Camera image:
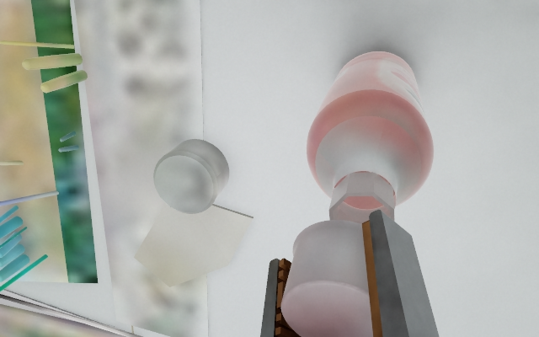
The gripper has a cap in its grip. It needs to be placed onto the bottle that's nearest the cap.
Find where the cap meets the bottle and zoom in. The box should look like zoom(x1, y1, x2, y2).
zoom(200, 127, 410, 337)
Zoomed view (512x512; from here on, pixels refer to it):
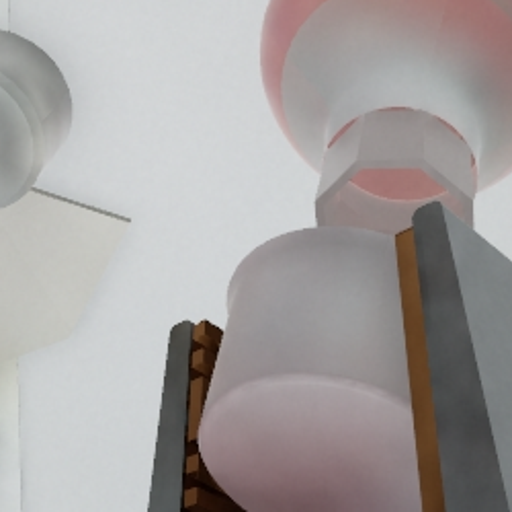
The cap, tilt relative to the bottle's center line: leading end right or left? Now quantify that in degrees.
0 degrees
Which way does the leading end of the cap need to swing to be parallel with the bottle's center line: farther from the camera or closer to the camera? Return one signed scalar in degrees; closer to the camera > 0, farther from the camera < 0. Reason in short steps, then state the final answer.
Leading end at [348, 320]
20 mm back along its center line: [329, 451]
If it were straight, that would be at [332, 421]
The difference has a component of 33.9 px farther from the camera
At about 7.28 px/mm, that's 33.9 / 7.28 = 4.7 mm
Its rear end leans asin(4.7 / 20) = 14° that way, so its leading end points closer to the camera
So: -14
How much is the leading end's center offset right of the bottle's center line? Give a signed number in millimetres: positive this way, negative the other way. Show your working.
Leading end at [348, 320], bottle at [393, 229]
Gap along the axis ≈ 25.0 mm
Pushed straight on, it lands at [362, 226]
Its miss has a component of 31.4 px left
Scale that way ≈ 6.91 px/mm
Offset = 31.4 / 6.91 = 4.5 mm
So: -4.5
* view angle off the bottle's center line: 28 degrees
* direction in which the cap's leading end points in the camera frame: [0.24, -0.57, 0.79]
